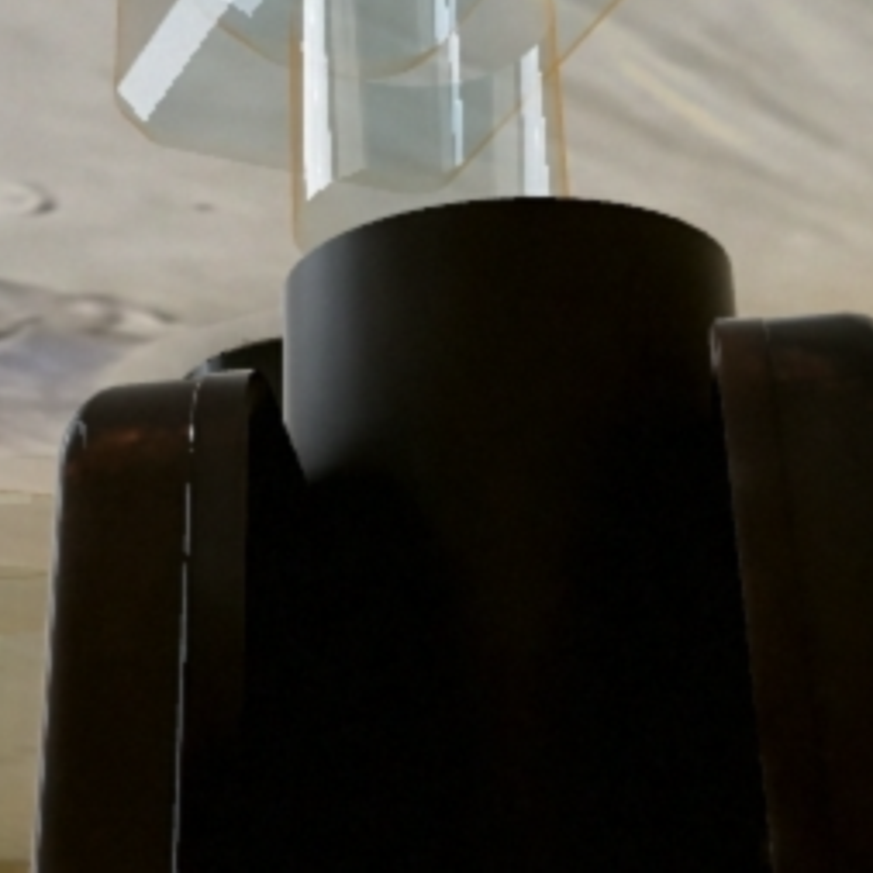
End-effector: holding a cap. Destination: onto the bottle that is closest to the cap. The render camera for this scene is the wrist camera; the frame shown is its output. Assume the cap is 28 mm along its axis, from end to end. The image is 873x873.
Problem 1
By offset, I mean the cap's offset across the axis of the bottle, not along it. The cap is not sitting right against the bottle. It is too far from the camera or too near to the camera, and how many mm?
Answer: Too near to the camera, by 3.5 mm.

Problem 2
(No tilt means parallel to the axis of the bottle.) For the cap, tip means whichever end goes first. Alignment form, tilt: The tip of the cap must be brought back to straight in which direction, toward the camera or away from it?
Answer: The tip must be brought back 5° away from the camera.

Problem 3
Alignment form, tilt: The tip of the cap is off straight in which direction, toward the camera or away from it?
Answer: The tip is off straight by 5° toward the camera.

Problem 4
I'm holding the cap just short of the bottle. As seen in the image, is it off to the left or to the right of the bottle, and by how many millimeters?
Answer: To the right, 3.2 mm

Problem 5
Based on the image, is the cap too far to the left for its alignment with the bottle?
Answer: No

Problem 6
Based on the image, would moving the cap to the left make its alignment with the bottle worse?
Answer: No
